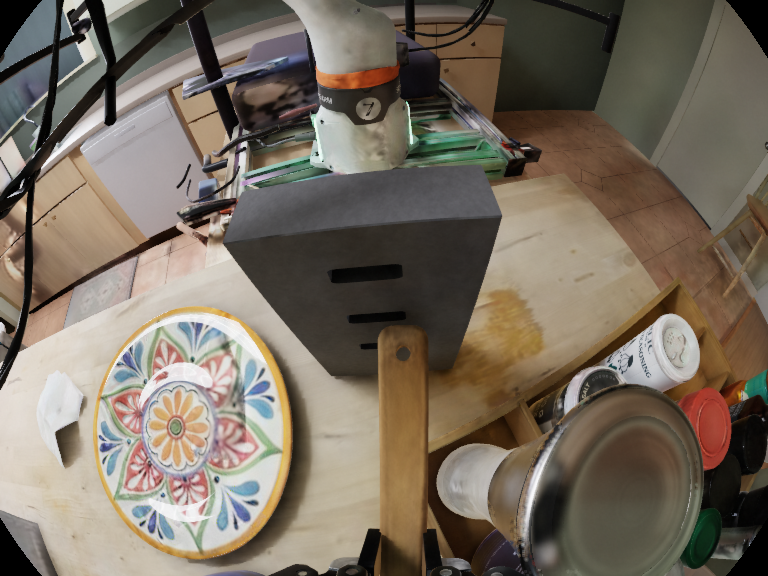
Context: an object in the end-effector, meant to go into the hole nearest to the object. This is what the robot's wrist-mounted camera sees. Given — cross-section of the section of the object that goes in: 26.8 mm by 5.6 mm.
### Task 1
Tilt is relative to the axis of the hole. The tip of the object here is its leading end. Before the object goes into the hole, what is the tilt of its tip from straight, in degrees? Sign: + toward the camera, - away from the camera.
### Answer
+8°

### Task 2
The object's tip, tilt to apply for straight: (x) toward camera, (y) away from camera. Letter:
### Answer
y

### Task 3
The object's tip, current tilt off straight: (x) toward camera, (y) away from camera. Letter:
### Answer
x

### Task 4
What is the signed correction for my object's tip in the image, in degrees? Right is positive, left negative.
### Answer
-3°

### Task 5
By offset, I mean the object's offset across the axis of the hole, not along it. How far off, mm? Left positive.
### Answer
-14.2 mm

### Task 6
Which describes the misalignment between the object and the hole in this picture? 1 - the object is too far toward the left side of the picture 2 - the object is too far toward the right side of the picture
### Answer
2
